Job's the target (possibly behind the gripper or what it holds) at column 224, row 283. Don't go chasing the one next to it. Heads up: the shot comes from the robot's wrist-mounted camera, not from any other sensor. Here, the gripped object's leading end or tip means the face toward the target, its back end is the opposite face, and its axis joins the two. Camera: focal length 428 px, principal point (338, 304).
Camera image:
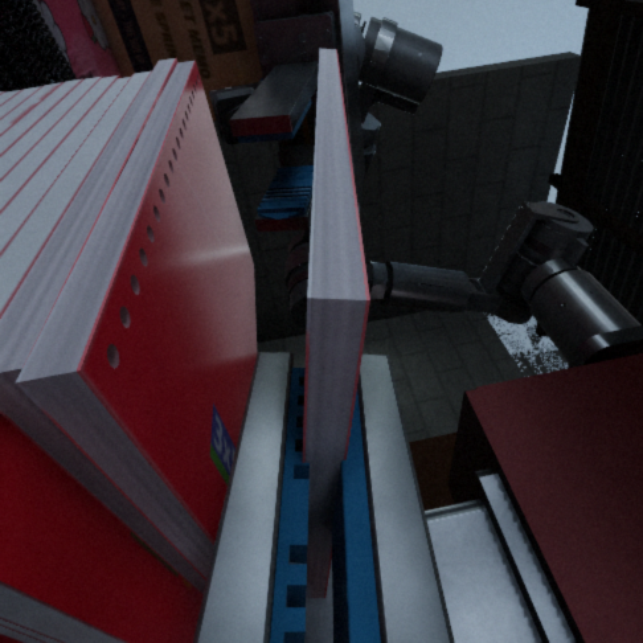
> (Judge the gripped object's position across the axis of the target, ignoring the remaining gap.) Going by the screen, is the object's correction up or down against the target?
The correction is down on the screen.
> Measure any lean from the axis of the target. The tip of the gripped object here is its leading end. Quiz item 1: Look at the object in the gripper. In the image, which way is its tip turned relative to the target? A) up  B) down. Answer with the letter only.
A
